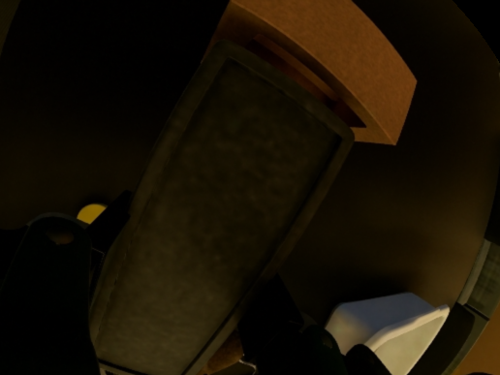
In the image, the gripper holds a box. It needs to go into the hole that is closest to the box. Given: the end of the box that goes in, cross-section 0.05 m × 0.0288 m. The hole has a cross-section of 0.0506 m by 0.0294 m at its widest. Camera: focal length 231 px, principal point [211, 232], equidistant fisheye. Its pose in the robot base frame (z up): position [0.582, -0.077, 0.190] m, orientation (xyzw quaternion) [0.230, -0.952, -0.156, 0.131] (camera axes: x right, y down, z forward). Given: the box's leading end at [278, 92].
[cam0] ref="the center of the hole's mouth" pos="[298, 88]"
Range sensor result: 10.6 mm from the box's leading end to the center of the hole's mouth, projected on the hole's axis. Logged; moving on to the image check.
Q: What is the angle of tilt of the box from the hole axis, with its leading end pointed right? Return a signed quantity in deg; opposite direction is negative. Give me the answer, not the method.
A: -1

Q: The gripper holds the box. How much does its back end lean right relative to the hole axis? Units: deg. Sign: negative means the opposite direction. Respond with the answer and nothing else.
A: 1

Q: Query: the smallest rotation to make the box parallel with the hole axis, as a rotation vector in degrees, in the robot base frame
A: [0, 0, -1]

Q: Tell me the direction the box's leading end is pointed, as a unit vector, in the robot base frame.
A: [0.01, -1.00, 0.00]

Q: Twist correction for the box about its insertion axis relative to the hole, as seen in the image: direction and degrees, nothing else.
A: clockwise 3°

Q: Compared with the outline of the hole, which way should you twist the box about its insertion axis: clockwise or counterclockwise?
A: Twist it clockwise.

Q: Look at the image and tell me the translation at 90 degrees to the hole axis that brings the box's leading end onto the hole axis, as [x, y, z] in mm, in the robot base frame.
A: [-8.1, 0.0, -7.3]

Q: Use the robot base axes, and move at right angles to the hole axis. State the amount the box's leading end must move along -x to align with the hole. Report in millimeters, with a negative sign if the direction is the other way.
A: 8.1

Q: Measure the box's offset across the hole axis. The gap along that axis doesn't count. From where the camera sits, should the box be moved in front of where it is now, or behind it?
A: behind

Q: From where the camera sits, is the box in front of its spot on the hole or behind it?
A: in front

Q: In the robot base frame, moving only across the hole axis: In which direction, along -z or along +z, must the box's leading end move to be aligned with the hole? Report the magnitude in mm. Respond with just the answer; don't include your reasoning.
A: 7.3 mm -z

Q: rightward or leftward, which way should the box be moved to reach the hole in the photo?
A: rightward

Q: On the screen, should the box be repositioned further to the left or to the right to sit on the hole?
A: It should be repositioned further to the right.
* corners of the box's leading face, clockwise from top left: [220, 33], [358, 133], [311, 135], [206, 68]
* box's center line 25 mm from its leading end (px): [243, 156]
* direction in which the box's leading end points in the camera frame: [0.47, -0.85, -0.24]
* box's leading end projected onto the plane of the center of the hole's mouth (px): [291, 70]
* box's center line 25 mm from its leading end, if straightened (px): [242, 156]
